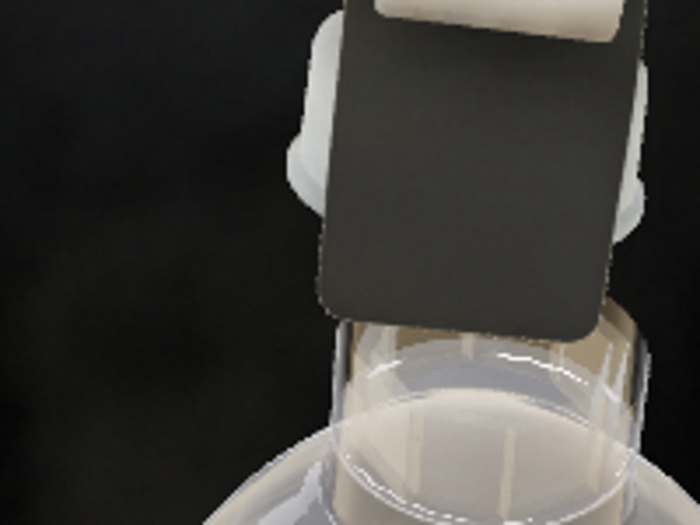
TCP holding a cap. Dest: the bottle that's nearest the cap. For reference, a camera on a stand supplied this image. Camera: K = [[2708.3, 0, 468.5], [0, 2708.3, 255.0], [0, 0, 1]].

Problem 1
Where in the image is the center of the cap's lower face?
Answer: (464, 187)
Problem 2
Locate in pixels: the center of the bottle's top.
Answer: (493, 346)
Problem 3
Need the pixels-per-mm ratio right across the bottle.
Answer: 12.5
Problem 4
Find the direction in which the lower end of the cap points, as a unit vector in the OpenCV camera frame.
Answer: [-0.12, 0.91, 0.40]
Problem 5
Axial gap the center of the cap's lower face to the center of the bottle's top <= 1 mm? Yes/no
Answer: No
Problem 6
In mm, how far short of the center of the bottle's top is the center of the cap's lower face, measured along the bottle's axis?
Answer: 8.3 mm
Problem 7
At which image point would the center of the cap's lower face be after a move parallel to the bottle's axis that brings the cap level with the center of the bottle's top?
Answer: (458, 270)
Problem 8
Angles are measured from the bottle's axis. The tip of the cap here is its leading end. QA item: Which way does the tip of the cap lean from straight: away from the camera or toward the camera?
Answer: The tip leans 12° toward the camera.
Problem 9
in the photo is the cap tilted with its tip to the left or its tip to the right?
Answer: left
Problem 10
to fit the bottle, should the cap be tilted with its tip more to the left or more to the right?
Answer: right
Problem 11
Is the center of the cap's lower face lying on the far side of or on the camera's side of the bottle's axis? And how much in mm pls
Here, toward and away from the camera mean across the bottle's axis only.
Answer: 10.0 mm to the far side
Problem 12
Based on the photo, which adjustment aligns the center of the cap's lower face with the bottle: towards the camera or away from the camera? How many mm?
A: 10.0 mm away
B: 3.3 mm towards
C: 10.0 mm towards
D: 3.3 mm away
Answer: C
